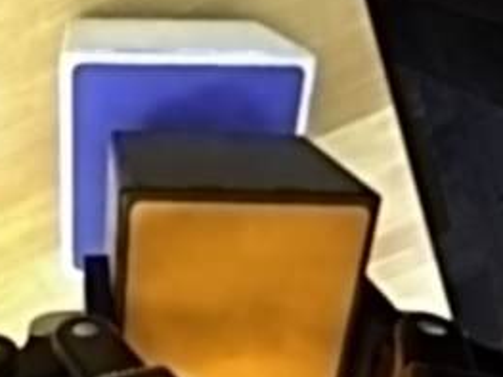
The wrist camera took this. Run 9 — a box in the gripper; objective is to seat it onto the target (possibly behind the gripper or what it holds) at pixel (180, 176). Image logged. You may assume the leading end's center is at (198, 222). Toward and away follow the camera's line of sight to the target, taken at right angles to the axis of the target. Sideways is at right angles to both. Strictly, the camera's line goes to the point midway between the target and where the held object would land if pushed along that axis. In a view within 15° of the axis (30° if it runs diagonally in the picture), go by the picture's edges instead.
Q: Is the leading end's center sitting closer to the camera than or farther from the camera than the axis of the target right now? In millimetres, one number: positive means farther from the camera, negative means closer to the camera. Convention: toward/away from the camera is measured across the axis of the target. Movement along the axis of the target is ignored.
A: 12
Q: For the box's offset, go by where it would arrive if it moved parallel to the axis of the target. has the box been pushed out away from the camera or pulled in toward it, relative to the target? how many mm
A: pushed out away from the camera, 12 mm
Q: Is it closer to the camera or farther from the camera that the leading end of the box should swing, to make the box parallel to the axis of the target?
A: Closer
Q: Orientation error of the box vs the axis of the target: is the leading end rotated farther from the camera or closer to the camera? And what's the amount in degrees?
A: 3° farther
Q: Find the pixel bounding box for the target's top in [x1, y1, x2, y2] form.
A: [60, 51, 319, 281]
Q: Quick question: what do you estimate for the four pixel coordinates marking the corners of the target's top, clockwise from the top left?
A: (60, 51), (319, 54), (281, 281), (62, 279)
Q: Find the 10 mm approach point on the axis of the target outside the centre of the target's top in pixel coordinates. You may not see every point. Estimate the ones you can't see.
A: (185, 188)
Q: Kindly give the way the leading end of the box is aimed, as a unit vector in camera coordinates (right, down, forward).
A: [-0.01, -0.41, 0.91]
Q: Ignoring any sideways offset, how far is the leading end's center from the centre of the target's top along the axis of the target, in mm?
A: 10 mm
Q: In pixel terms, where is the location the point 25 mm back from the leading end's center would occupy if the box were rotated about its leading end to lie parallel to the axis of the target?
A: (213, 261)
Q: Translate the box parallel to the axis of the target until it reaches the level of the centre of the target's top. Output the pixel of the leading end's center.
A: (193, 209)
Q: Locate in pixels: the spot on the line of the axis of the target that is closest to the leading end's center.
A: (185, 187)
